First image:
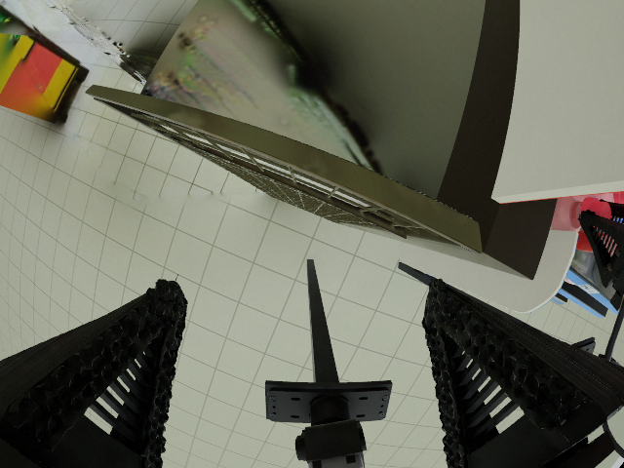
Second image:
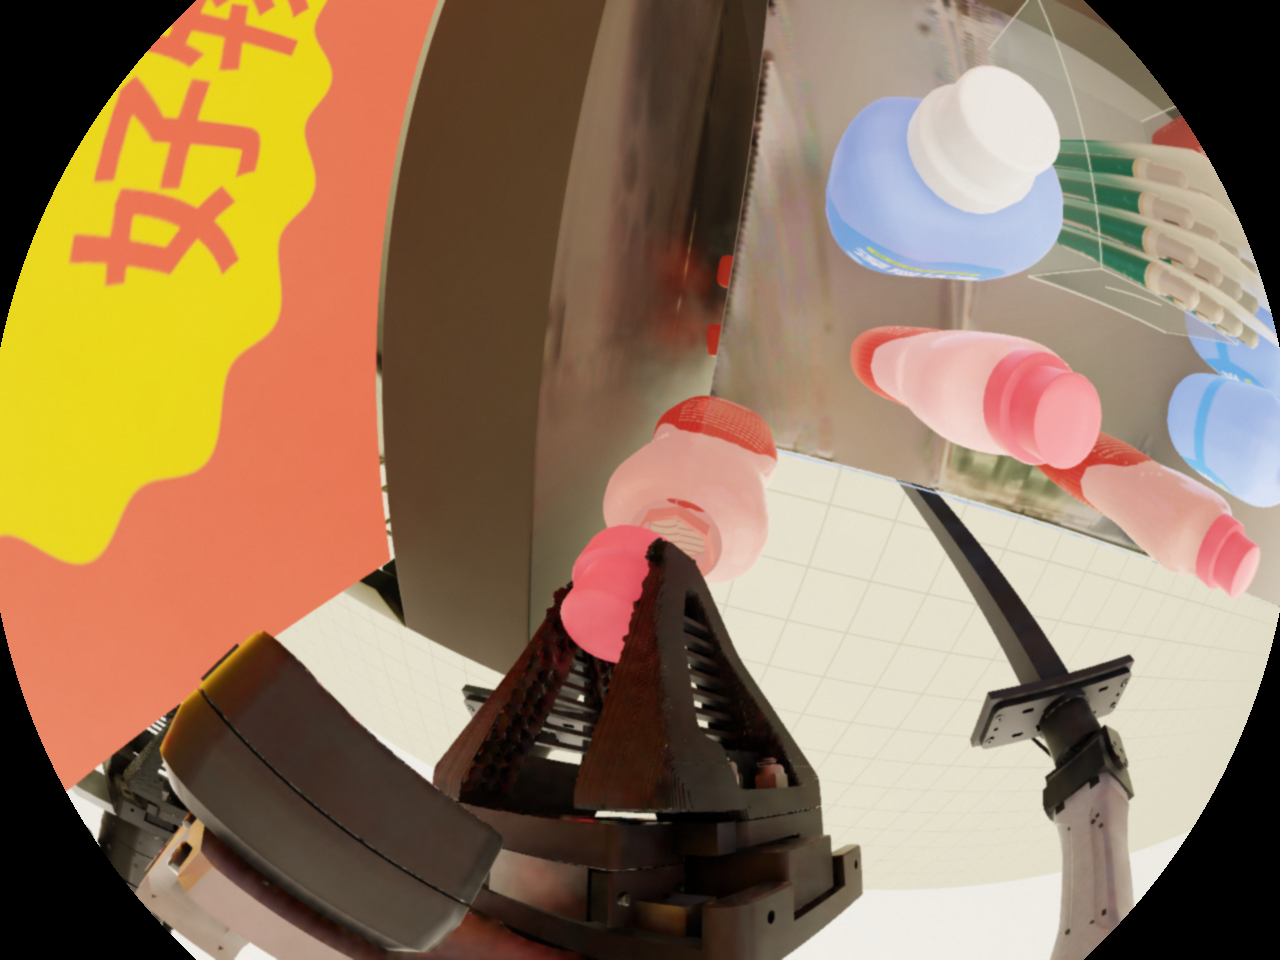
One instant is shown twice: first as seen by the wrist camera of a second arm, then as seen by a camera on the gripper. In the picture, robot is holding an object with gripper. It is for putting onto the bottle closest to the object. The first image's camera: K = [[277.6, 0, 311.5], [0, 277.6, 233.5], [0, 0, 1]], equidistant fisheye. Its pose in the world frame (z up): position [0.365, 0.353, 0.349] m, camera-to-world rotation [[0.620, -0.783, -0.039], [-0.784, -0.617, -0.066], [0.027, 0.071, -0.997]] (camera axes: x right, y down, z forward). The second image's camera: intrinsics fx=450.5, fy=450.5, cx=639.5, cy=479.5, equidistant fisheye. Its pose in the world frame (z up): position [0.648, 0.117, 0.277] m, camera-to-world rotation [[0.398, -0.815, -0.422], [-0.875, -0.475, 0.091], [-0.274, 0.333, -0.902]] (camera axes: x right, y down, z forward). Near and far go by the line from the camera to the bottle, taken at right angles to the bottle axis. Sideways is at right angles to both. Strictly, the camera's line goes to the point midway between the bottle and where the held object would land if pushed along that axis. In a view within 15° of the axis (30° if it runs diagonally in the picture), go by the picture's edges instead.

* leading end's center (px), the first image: (588, 213)
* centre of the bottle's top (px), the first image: (582, 214)
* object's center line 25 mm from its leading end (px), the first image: (604, 215)
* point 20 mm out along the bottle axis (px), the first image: (594, 214)
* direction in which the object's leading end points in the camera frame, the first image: [0.04, -0.14, 0.99]
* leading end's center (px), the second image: (636, 574)
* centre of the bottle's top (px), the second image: (668, 554)
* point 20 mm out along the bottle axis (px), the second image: (654, 585)
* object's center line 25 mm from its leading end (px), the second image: (607, 625)
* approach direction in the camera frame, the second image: [0.27, -0.33, 0.90]
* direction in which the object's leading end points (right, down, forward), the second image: [0.32, -0.40, 0.86]
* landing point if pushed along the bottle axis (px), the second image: (648, 553)
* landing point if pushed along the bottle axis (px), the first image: (579, 212)
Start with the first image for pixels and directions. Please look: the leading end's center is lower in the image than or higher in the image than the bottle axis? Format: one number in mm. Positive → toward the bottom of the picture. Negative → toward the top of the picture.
-1.3
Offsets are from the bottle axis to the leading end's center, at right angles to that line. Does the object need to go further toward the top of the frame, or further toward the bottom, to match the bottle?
Further toward the bottom
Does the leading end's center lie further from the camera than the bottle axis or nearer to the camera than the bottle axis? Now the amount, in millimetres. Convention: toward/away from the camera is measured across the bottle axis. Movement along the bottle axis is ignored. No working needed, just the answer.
nearer, 7.1 mm
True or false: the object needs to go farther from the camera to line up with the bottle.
True
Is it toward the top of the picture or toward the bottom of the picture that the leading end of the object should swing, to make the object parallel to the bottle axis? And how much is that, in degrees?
down, 4°
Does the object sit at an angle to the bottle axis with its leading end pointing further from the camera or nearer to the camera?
further
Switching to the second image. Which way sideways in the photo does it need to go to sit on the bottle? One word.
right
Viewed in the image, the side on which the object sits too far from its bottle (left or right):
Left
